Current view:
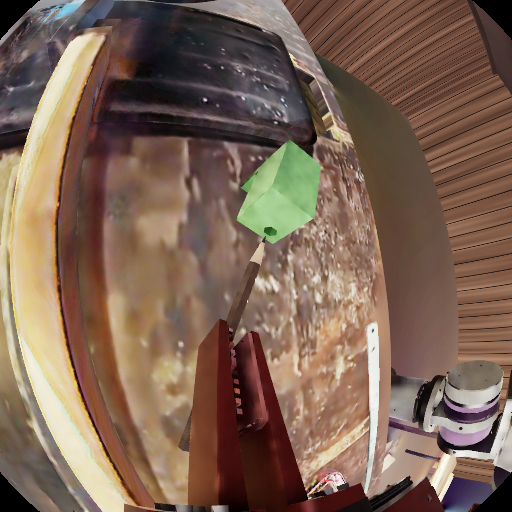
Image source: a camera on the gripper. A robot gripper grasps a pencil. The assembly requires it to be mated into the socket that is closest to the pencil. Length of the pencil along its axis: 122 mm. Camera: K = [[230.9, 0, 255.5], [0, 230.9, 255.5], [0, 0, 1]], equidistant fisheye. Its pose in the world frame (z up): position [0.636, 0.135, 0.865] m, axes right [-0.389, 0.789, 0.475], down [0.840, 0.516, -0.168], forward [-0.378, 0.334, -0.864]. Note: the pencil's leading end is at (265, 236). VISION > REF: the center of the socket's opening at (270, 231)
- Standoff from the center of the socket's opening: 6.0 mm
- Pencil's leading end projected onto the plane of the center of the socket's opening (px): (268, 228)

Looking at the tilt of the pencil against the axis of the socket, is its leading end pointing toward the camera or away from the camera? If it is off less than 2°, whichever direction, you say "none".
Toward

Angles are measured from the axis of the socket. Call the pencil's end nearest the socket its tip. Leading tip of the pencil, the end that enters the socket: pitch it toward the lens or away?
Away

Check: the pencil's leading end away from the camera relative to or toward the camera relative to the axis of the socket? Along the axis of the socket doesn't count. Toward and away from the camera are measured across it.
Toward

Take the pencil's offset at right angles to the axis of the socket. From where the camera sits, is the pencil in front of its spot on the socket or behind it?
in front

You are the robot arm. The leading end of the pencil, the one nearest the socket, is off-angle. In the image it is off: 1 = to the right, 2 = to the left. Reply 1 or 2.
1

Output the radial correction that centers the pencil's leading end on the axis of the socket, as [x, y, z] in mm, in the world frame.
[0.2, 2.4, -1.1]

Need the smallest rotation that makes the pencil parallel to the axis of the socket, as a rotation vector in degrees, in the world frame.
[1, -14, -4]

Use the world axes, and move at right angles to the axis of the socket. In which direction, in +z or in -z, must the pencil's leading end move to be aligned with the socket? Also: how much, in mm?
-z, 1.1 mm
